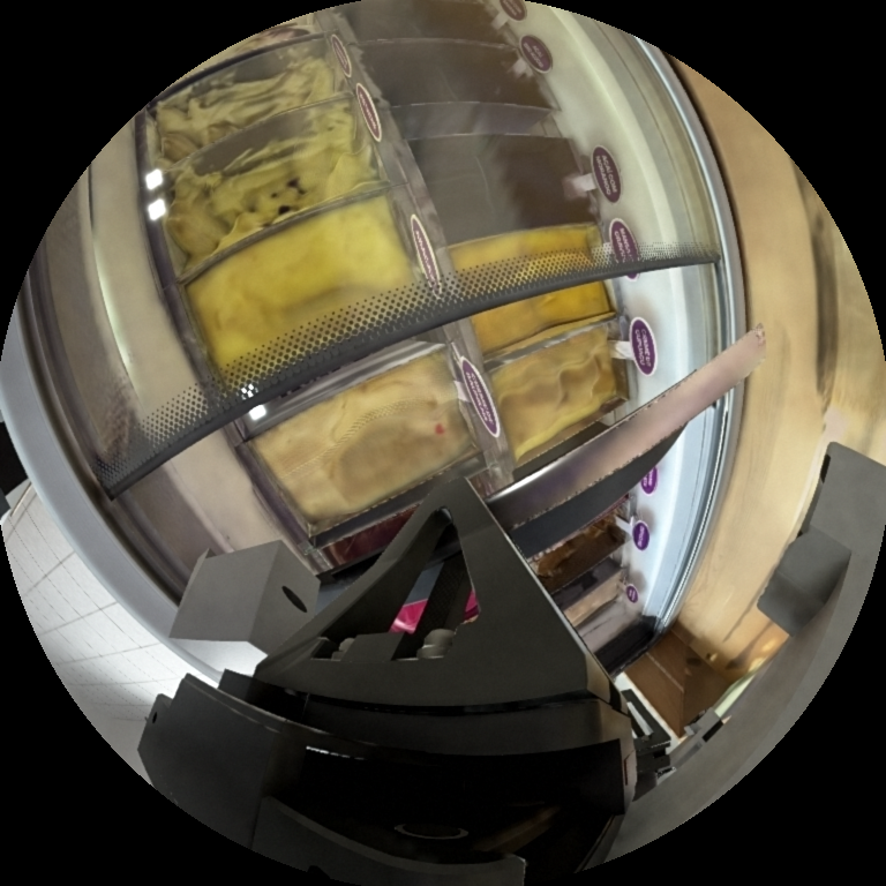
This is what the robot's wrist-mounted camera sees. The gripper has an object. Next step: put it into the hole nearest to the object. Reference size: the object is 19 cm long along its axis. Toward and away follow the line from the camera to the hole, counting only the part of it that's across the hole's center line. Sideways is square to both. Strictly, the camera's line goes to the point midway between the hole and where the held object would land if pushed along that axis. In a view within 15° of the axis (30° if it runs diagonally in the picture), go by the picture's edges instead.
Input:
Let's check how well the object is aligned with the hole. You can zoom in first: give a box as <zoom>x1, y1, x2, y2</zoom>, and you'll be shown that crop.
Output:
<zoom>210, 480, 490, 760</zoom>
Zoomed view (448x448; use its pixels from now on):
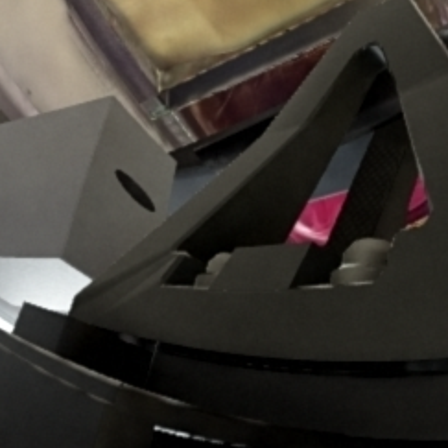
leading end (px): (217, 168)
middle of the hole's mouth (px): (135, 191)
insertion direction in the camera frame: [-0.94, 0.33, 0.07]
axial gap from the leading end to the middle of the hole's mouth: 29.1 mm
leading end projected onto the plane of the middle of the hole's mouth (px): (128, 184)

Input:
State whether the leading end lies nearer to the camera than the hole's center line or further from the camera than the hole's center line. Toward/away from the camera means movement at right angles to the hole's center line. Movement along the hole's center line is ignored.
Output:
nearer

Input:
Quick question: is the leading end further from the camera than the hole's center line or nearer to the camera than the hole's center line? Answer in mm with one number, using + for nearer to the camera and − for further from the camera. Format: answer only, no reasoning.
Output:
2.6

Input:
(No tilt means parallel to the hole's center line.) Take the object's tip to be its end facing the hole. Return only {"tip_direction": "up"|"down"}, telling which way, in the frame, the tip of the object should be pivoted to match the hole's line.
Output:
{"tip_direction": "up"}

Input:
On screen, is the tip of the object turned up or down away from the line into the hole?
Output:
down

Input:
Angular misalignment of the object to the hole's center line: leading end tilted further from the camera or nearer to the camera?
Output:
further

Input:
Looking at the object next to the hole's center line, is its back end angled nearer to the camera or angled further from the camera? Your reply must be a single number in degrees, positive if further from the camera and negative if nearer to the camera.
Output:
-11.7
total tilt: 13.6°
